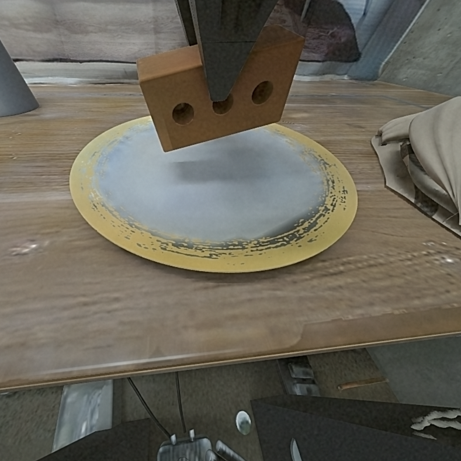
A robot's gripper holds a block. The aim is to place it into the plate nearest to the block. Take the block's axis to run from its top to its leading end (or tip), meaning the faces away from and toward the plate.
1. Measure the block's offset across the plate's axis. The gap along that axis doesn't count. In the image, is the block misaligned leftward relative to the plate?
No
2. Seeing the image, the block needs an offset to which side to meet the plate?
The left
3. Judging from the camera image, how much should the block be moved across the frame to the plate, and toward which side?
3.8 mm toward the left
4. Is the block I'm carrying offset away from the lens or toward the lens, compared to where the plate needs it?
It's offset toward the lens.
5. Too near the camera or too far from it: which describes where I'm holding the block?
Too near the camera.
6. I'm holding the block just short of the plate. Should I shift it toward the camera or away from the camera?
I should shift it away from the camera.
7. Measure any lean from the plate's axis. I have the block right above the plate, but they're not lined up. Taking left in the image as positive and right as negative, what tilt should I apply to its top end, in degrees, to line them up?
-7°
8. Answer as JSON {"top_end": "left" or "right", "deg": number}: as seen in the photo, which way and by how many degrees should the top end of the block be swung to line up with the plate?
{"top_end": "right", "deg": 7}
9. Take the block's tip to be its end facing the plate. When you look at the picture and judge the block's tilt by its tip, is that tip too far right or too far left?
The tip is too far right.
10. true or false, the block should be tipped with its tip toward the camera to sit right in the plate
true
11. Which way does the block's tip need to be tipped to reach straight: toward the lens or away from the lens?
Toward the lens, by 15°.
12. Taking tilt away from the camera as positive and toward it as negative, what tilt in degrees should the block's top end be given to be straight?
+15°
